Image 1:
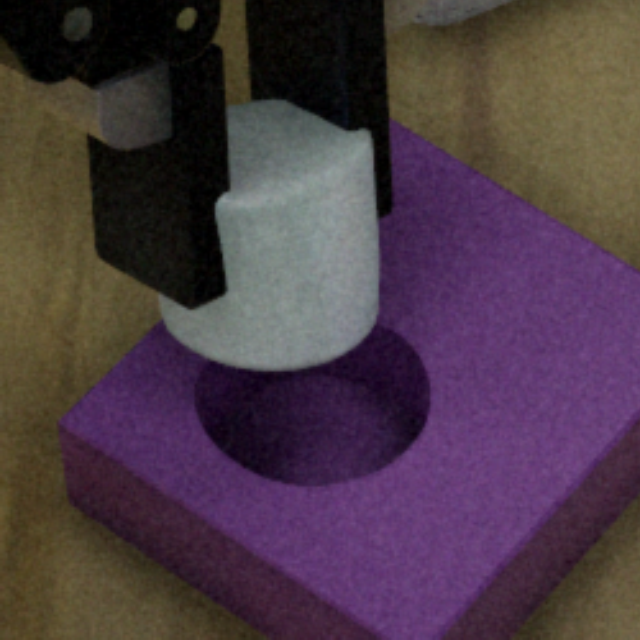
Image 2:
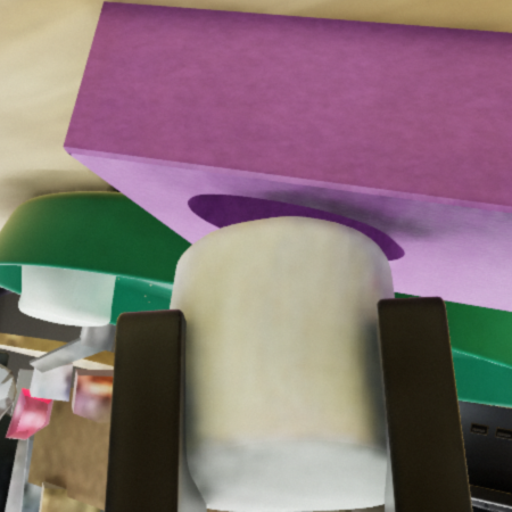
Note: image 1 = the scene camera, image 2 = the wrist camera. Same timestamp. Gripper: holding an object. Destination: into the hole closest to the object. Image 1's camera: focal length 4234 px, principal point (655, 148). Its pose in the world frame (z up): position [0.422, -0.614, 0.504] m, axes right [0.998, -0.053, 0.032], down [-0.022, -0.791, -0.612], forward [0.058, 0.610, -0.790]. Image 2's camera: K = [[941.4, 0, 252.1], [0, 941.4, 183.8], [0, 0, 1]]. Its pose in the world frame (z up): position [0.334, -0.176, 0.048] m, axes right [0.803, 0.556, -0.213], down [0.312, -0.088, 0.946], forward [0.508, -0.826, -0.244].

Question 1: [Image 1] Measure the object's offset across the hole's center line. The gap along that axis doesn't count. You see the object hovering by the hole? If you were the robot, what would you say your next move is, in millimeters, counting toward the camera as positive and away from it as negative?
+8 mm
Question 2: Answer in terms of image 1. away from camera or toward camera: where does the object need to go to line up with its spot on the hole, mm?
toward camera, 8 mm
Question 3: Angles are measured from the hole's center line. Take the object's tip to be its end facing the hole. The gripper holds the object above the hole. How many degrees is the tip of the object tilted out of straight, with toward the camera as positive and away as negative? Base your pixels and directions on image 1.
+22°
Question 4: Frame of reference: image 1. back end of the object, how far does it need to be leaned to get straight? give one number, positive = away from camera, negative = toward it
-22°
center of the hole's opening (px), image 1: (312, 396)
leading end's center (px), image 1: (272, 326)
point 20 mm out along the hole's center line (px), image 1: (307, 311)
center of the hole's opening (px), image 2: (293, 230)
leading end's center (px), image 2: (285, 263)
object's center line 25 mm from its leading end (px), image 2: (290, 455)
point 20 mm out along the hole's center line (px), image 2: (264, 371)
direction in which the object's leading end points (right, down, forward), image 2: [0.00, -0.84, 0.55]
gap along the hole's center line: 6 mm
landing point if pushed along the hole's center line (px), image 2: (295, 216)
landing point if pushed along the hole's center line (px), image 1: (274, 353)
